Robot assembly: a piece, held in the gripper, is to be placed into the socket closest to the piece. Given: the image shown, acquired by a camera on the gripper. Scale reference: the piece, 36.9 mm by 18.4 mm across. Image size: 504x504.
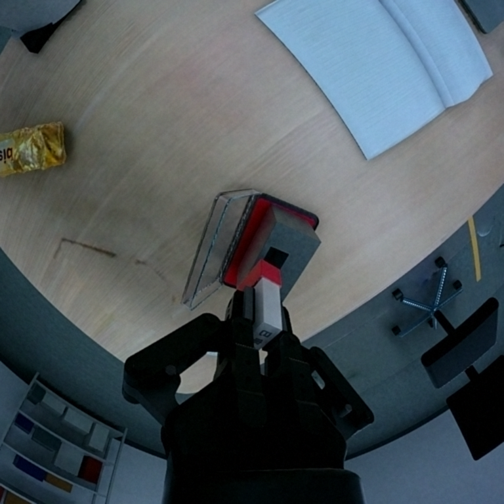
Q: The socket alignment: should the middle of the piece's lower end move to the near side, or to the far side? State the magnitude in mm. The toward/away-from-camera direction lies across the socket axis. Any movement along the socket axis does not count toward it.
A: far side, 9.2 mm
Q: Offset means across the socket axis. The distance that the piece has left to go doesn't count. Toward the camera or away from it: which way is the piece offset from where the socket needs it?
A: Toward
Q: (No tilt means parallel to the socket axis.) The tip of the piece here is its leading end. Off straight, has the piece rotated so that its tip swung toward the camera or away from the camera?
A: Toward the camera
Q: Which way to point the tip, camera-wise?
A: Away from the camera.
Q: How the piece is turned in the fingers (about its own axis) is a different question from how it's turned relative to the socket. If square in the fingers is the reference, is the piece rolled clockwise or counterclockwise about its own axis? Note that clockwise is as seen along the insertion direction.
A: clockwise
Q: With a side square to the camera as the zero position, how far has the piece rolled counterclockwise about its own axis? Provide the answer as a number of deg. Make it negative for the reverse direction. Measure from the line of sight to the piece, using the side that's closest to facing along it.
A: -34.1
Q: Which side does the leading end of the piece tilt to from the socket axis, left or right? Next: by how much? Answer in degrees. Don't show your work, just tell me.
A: right, 2.5°
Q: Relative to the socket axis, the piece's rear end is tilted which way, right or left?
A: left
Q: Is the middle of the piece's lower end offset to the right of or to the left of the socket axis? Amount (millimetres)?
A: left, 13.0 mm
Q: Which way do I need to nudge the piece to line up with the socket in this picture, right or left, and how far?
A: Right, 13.0 mm
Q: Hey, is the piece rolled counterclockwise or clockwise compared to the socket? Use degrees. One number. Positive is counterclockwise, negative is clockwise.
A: -8.4
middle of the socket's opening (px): [270, 266]
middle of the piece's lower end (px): [257, 279]
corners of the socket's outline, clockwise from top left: [270, 246], [289, 254], [270, 285], [252, 278]
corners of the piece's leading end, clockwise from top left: [261, 258], [279, 269], [254, 298], [236, 289]
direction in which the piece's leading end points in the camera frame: [0.02, -0.50, 0.86]
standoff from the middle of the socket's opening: 33.9 mm
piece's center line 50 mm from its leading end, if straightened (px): [260, 321]
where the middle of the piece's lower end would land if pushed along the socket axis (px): [256, 259]
